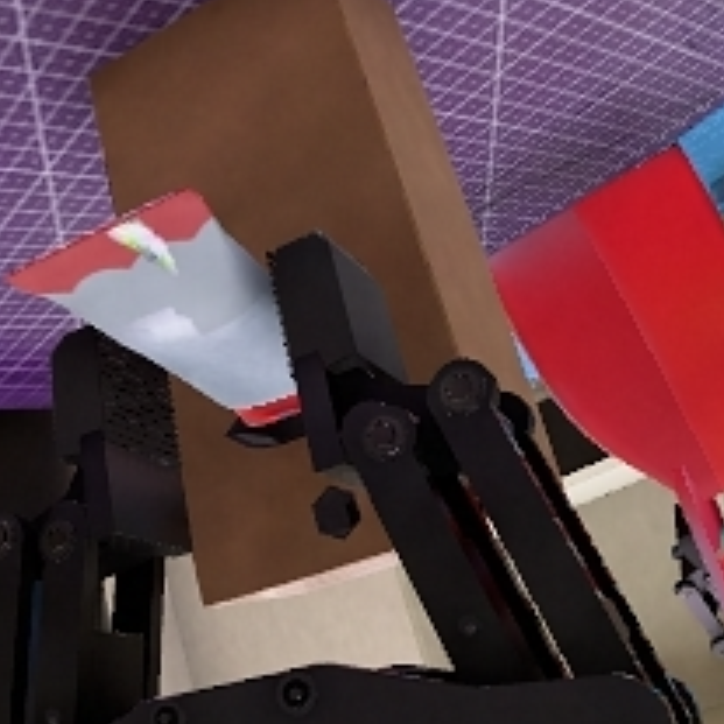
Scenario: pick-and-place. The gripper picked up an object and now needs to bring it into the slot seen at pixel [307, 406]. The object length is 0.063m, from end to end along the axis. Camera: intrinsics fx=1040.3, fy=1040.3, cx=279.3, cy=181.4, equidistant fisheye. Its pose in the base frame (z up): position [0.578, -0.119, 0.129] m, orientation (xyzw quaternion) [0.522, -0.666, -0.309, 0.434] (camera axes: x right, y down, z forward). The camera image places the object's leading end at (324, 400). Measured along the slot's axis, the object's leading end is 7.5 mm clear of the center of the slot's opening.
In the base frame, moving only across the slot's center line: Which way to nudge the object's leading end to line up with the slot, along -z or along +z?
-z
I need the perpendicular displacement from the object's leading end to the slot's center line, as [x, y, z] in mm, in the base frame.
[-3.4, 6.4, -2.2]
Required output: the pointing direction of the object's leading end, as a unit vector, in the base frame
[-0.91, -0.36, 0.21]
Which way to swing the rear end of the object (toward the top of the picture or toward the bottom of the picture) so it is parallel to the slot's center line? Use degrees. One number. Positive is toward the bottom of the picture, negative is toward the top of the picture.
13
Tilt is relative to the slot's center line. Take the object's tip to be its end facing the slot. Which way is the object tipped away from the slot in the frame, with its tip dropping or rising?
dropping
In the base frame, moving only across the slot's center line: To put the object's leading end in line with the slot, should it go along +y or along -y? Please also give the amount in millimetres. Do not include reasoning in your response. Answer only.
+y, 6.4 mm
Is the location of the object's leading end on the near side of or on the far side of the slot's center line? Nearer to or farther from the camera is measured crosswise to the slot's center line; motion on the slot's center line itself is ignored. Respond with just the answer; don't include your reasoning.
near side
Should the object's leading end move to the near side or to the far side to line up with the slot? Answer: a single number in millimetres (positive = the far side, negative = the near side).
7.5
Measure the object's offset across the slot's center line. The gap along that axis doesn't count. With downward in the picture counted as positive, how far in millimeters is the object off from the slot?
-1.4 mm
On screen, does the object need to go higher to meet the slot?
No
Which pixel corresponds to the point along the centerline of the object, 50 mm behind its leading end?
(150, 276)
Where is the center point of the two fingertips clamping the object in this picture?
(210, 296)
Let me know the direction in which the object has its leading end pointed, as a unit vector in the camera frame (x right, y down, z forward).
[0.47, 0.47, 0.75]
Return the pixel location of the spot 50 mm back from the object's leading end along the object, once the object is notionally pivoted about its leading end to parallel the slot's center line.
(127, 367)
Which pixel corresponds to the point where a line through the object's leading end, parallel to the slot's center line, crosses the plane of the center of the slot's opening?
(346, 403)
